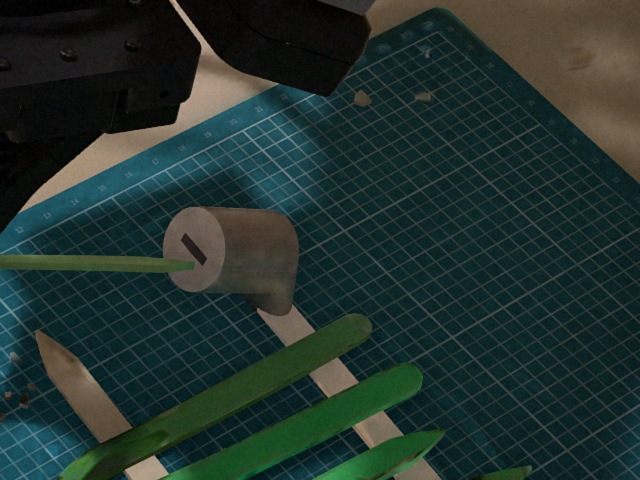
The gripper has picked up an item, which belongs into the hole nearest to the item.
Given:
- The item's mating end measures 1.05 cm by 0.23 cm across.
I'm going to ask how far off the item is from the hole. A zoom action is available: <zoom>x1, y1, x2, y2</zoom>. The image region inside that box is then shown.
<zoom>80, 190, 240, 350</zoom>
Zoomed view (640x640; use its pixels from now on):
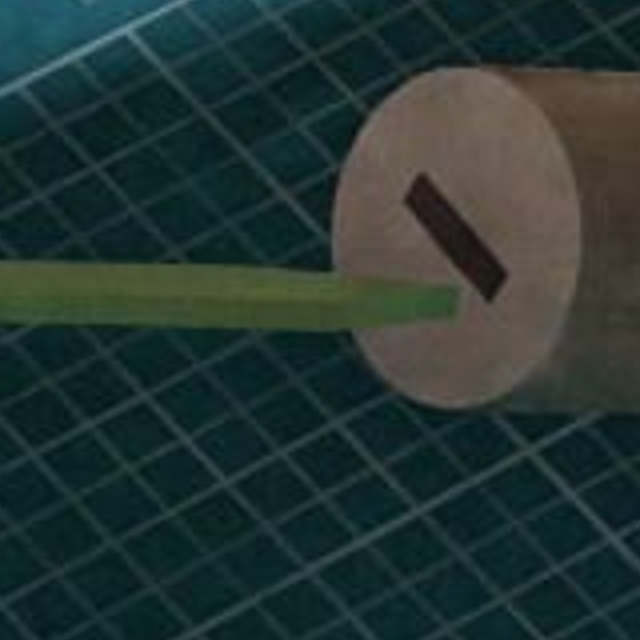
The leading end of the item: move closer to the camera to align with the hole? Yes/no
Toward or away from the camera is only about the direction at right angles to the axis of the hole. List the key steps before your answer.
Leading end at (455, 301), hole at (455, 237)
Gap along the axis ≈ 1.8 mm
Pushed straight in, it lands at (473, 301)
Its miss has a component of 20.0 px closer to the camera
Scale that way ≈ 10.55 px/mm
Offset = 20.0 / 10.55 = 1.9 mm
So: No
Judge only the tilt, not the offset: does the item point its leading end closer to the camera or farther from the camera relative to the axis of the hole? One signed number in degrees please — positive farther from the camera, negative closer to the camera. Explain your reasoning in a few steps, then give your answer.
Leading end at (455, 301)
30 mm back along its center line: (97, 297)
If it were straight, that would be at (149, 293)
The difference has a component of 58.2 px farther from the camera
At about 10.58 px/mm, that's 58.2 / 10.58 = 5.5 mm
Its tail end leans asin(5.5 / 30) = 11° that way, so its leading end points closer to the camera
So: -11
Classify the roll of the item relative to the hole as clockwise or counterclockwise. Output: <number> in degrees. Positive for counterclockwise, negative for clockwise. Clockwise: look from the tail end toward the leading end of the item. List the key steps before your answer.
Across its leading end, its midline runs from (453, 315) to (457, 286)
Matched to the hole, that would run from (449, 312) to (461, 289)
So it's rolled about 27° counterclockwise
So: 27
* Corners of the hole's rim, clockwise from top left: (421, 168), (509, 274), (488, 306), (400, 201)
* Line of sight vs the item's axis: 54 degrees
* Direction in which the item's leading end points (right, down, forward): [0.77, 0.01, 0.63]
